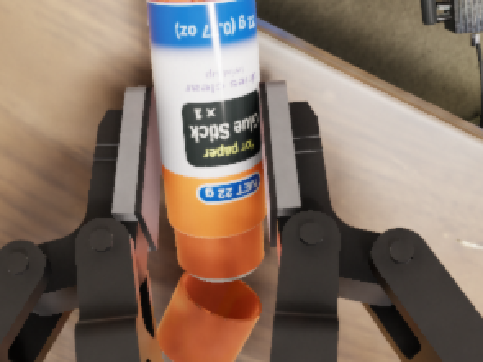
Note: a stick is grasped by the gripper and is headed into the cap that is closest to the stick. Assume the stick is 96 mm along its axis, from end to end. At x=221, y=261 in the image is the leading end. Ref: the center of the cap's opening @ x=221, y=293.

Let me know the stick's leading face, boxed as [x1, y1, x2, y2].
[182, 241, 260, 284]

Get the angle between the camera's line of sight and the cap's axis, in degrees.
58.6

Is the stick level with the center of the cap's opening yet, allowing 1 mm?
no

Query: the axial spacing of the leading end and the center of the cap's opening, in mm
15

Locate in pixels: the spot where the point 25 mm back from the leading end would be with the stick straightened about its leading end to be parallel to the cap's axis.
x=254, y=191

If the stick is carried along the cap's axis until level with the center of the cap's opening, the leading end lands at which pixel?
x=202, y=300

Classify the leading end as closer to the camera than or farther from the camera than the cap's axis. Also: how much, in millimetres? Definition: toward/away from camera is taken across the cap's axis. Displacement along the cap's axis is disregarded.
9 mm closer

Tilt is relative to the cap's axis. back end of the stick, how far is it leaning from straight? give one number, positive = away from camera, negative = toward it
-9.1°

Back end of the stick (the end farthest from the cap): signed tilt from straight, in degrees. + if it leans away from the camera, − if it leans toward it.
-9.1°
